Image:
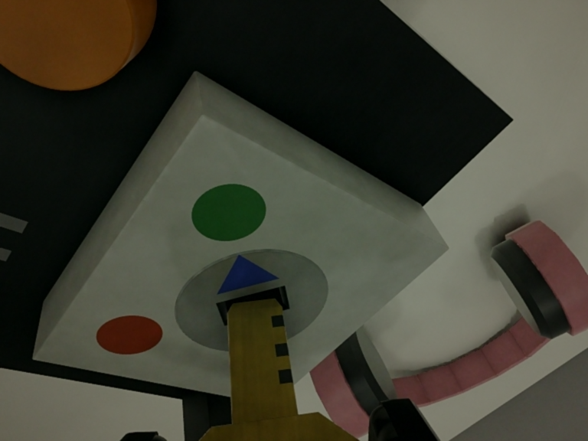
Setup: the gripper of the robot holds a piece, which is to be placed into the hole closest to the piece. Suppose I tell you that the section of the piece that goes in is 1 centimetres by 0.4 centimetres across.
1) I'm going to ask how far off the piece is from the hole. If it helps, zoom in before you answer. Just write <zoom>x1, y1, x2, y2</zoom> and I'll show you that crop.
<zoom>140, 181, 400, 441</zoom>
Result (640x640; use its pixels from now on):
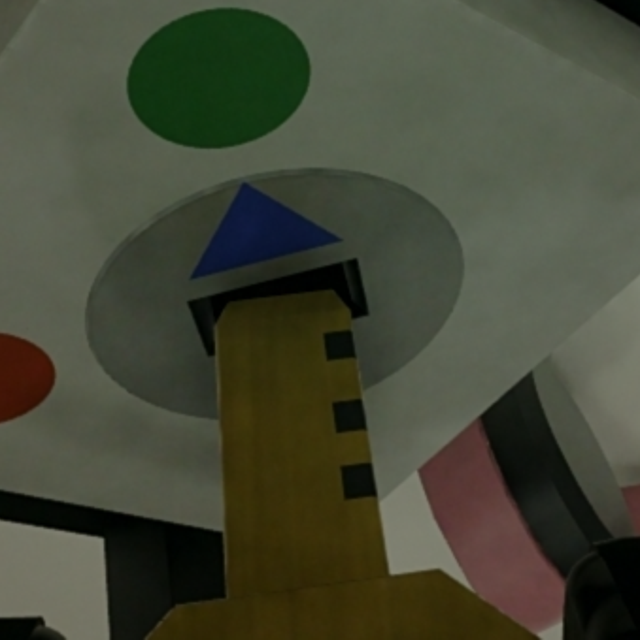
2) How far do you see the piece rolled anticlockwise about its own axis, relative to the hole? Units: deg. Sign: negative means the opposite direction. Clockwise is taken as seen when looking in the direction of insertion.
-6
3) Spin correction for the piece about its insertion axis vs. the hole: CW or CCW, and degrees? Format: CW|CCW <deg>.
CCW 6
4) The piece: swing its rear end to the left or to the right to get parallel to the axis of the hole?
Right
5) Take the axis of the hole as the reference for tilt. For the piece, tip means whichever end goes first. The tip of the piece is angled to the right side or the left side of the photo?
It is angled to the right side.
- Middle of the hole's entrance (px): [281, 308]
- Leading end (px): [281, 301]
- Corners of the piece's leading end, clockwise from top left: [219, 296], [339, 282], [340, 307], [224, 321]
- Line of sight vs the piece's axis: 50°
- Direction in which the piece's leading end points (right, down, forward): [-0.14, -0.65, 0.75]
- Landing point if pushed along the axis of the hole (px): [278, 287]
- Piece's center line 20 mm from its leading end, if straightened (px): [331, 541]
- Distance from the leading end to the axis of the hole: 2.6 mm
